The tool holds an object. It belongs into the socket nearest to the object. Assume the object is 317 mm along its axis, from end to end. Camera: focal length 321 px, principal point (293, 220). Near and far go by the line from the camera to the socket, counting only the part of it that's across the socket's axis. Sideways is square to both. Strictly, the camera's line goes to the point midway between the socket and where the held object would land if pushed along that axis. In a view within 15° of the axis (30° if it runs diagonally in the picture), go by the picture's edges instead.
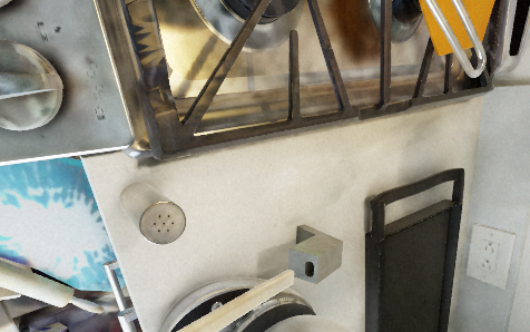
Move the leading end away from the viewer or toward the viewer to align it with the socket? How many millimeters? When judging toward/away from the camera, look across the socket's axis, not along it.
6.3 mm toward
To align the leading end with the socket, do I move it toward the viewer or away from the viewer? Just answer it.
Toward
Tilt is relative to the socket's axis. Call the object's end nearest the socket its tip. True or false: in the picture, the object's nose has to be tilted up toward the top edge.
True
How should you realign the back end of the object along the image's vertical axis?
Tilt it down
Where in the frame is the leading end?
(291, 276)
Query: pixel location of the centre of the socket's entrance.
(309, 269)
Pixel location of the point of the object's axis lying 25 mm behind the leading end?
(275, 285)
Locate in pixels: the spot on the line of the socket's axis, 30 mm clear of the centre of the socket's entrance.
(292, 280)
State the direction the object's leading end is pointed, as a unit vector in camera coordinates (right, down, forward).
[0.56, -0.18, 0.81]
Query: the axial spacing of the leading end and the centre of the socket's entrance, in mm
20.9
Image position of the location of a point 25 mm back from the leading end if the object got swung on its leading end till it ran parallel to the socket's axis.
(276, 285)
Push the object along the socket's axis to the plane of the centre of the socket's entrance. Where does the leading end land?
(303, 268)
